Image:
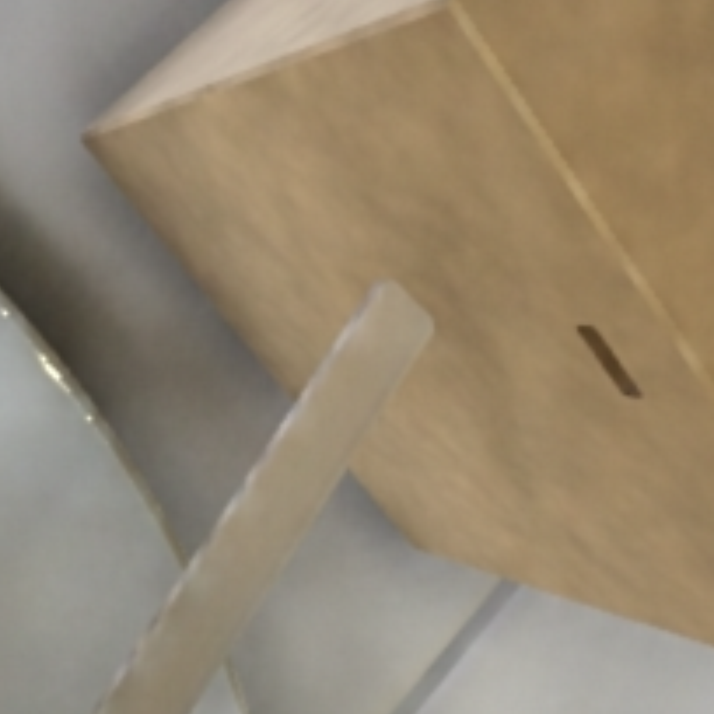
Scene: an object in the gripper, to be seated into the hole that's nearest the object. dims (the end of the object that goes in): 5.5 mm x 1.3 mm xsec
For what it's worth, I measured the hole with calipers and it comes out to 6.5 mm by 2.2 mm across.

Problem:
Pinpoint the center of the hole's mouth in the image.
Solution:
(609, 361)

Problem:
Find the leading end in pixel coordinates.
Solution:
(408, 301)

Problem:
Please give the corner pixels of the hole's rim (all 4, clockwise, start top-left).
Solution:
(573, 325), (594, 325), (645, 398), (623, 396)

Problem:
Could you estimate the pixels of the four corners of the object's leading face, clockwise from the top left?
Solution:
(377, 276), (388, 273), (439, 325), (428, 327)

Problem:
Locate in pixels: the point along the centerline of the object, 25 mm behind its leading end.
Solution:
(207, 606)

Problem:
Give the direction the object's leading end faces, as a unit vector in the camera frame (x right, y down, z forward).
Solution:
[0.53, -0.79, 0.31]

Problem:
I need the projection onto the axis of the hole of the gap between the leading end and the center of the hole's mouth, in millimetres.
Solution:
5.9 mm

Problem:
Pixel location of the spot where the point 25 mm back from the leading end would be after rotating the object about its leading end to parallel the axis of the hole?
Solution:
(146, 565)

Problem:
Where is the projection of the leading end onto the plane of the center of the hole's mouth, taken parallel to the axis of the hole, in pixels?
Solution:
(466, 243)

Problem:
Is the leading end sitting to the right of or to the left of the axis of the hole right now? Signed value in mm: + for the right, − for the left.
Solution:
-12.4

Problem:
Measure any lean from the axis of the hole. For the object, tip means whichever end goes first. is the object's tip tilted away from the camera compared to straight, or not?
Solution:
yes

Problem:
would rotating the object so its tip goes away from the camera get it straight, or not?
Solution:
no

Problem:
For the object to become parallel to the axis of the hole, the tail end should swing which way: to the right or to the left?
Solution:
left

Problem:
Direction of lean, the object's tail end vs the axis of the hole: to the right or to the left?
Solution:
right

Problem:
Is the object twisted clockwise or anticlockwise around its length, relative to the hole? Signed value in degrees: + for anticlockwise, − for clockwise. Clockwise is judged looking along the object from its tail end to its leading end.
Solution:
1
